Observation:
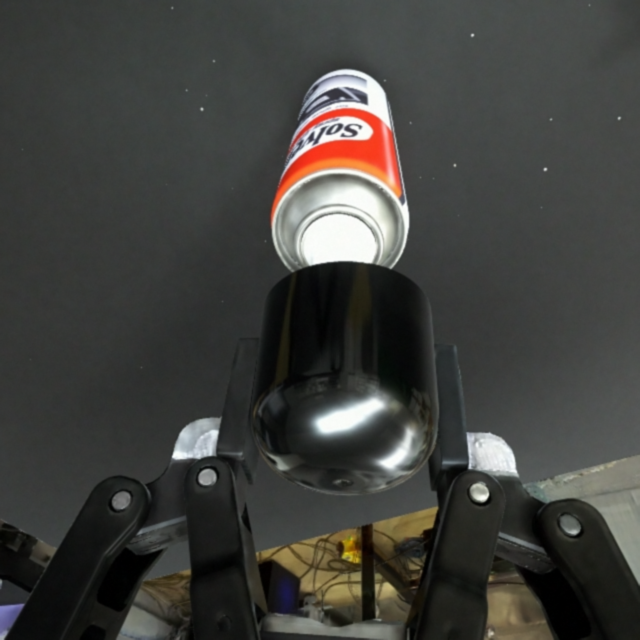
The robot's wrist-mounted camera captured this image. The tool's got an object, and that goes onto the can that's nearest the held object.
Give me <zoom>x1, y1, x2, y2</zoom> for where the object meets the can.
<zoom>140, 150, 520, 530</zoom>
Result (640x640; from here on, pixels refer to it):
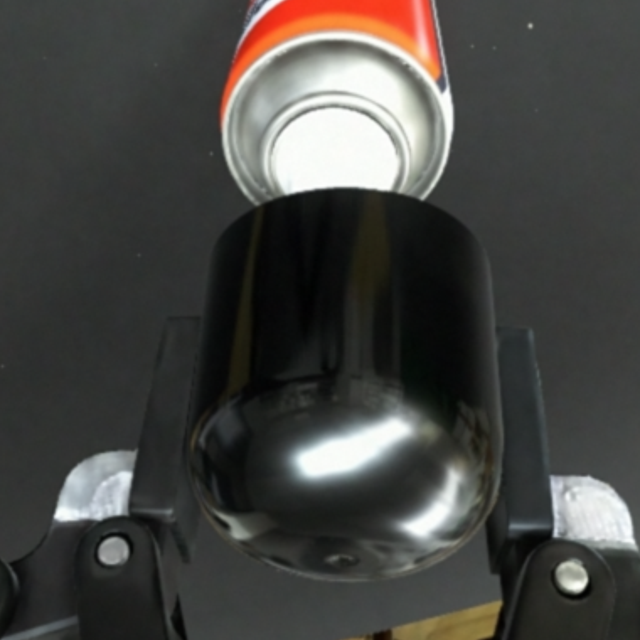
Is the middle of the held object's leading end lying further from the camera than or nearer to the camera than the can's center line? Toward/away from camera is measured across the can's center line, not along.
further
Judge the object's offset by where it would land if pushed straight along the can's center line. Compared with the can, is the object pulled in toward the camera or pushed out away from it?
Pushed out
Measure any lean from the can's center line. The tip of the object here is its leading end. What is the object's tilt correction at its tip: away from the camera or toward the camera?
The tip needs 14° away from the camera.
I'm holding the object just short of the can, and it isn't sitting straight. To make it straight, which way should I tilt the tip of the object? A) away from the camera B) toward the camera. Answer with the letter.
A
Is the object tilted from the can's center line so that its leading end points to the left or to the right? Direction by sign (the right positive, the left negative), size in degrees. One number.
-1
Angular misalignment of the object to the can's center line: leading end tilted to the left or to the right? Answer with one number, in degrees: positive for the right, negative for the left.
-1
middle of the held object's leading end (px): (347, 283)
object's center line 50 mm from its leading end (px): (342, 544)
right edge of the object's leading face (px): (488, 288)
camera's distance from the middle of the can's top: 16.4 cm
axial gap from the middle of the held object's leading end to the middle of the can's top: 16.5 mm
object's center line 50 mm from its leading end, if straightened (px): (341, 505)
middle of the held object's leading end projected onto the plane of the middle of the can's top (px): (348, 232)
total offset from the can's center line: 8.2 mm
